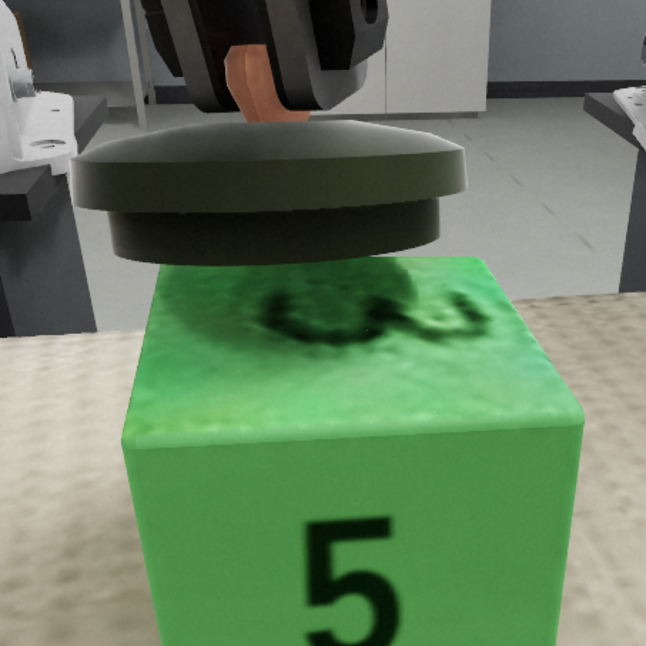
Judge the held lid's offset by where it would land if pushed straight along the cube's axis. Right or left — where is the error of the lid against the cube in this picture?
Left
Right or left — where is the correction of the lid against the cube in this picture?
Right
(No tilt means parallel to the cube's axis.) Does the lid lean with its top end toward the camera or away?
away
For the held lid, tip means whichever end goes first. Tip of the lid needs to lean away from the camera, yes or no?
Yes
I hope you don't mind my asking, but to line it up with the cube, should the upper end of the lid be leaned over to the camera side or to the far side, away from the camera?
Camera side
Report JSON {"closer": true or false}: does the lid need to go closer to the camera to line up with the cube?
{"closer": true}
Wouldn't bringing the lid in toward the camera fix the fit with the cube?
Yes
